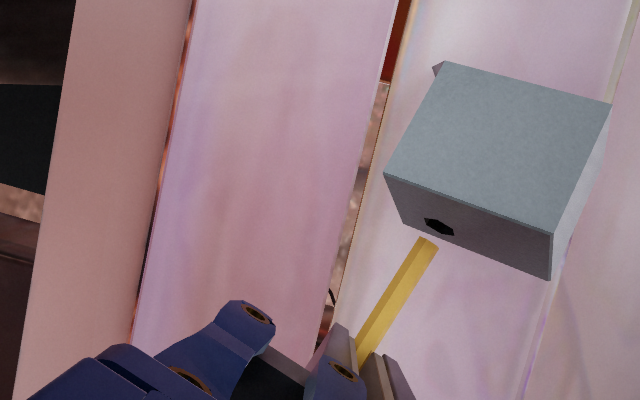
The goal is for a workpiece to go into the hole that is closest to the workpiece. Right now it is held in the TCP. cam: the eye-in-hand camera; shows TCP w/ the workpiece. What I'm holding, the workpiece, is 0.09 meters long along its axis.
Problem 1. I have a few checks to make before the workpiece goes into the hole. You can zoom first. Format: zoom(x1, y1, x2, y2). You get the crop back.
zoom(350, 200, 520, 370)
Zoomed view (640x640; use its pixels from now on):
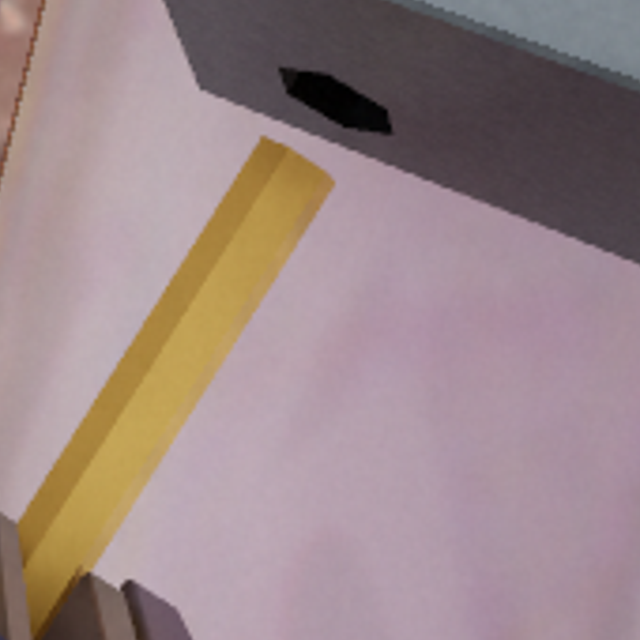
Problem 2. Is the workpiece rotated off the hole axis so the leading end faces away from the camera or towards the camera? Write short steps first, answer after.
If it were straight, the workpiece would be seen about 73° from end-on
It's seen about 83° from end-on
Its tail end leans 83 - 73 = 10° away from the camera, so its leading end points towards the camera
=> Towards
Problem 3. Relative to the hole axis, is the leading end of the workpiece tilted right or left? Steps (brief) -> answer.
Leading end at (299, 159)
30 mm back along its center line: (76, 511)
If it were straight, that would be at (108, 526)
The difference has a component of 35.8 px left
At about 14.44 px/mm, that's 35.8 / 14.44 = 2.5 mm
Its tail end leans asin(2.5 / 30) = 5° that way, so its leading end points right
=> Right
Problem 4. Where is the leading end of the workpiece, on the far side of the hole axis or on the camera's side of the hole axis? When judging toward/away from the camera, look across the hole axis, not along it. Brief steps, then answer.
Leading end at (299, 159), hole at (336, 101)
Gap along the axis ≈ 6.1 mm
Pushed straight in, it lands at (336, 88)
Its miss has a component of 12.0 px towards the camera
Scale that way ≈ 4.47 px/mm
Offset = 12.0 / 4.47 = 2.7 mm
=> Camera's side
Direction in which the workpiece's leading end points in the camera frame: [0.54, -0.84, 0.08]
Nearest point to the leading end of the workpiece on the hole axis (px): (299, 171)
